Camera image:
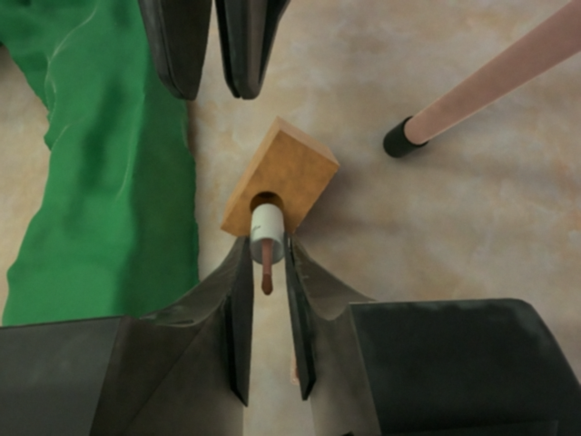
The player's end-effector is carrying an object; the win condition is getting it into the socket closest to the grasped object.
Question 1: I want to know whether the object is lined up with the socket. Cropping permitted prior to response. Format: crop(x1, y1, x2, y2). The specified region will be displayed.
crop(220, 170, 360, 310)
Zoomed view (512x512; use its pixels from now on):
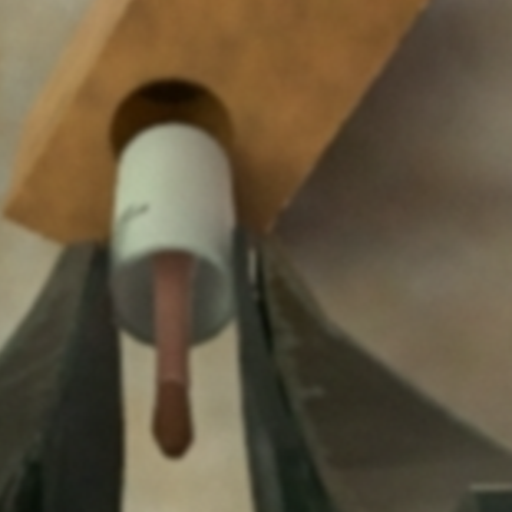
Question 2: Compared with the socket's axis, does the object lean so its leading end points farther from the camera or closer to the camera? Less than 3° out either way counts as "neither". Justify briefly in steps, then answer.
If it were straight, the object would be seen about 27° from end-on
It's seen about 28° from end-on
Its back end leans 28 - 27 = 1° farther from the camera, so its leading end points closer to the camera
=> neither
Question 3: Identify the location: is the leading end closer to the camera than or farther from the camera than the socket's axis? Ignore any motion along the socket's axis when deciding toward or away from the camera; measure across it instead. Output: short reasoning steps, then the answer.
Leading end at [174, 172], socket at [171, 135]
Gap along the axis ≈ 2.2 mm
Pushed straight in, it lands at [174, 165]
Its miss has a component of 29.2 px farther from the camera
Scale that way ≈ 6.4 px/mm
Offset = 29.2 / 6.4 = 4.6 mm
=> farther
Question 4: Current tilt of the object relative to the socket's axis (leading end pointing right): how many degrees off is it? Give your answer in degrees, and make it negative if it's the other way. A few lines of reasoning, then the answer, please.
Leading end at [174, 172]
50 mm back along its center line: [172, 399]
If it were straight, that would be at [177, 395]
The difference has a component of 5.2 px left
At about 9.67 px/mm, that's 5.2 / 9.67 = 0.5 mm
Its back end leans asin(0.5 / 50) = 1° that way, so its leading end points right
=> 1
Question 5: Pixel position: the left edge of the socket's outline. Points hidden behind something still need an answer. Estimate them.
[109, 136]
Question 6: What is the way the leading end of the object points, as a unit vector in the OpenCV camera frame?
[-0.06, -0.47, 0.88]
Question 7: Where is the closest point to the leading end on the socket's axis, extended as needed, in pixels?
[171, 143]
